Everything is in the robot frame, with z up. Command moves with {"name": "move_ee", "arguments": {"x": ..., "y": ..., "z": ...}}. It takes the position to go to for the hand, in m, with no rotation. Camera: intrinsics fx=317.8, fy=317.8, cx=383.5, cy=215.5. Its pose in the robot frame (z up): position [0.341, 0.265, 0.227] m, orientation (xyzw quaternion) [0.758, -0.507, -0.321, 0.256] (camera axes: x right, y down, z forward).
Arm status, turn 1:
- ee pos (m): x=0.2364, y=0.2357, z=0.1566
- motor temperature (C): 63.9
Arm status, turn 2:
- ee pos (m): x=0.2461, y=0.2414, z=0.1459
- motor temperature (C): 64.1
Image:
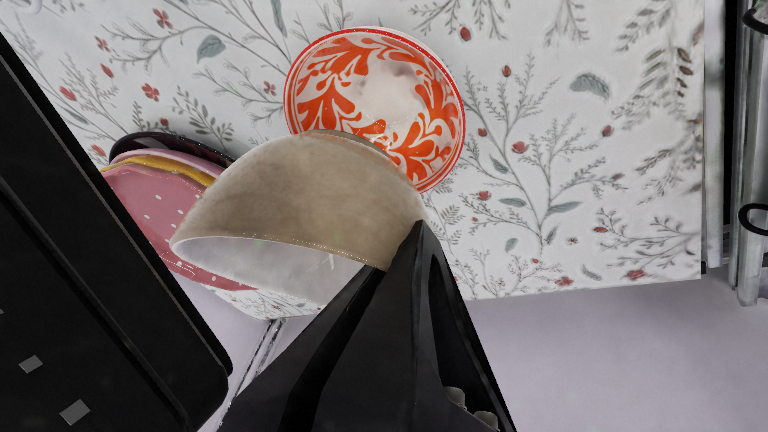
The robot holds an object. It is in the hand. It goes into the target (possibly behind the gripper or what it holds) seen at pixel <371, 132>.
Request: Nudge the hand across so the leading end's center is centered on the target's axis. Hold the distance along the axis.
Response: {"name": "move_ee", "arguments": {"x": 0.2475, "y": 0.2347, "z": 0.1459}}
